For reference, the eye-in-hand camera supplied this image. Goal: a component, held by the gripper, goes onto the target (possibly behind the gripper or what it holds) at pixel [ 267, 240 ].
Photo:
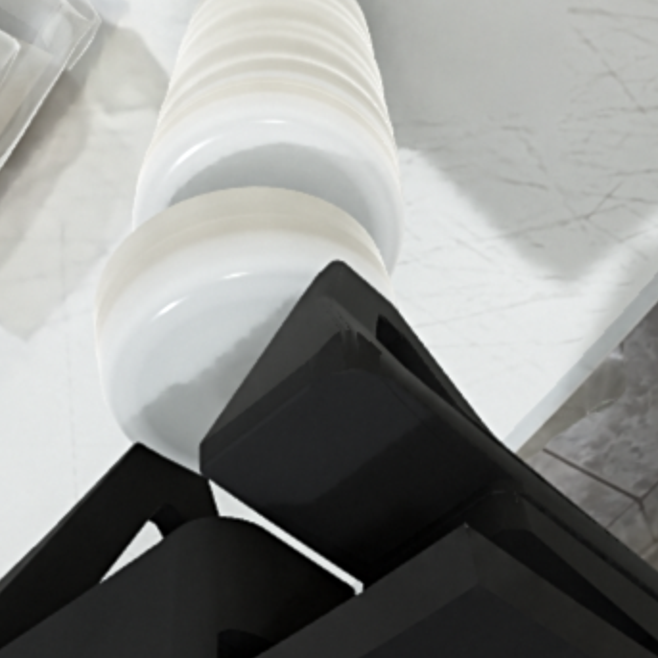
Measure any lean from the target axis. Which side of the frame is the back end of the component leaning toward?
Right
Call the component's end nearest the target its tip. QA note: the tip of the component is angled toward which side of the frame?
Left
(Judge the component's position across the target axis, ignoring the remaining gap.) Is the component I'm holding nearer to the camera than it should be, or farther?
It's farther than it should be.
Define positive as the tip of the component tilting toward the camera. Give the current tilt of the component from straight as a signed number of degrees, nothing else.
10
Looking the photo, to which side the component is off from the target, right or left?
Left
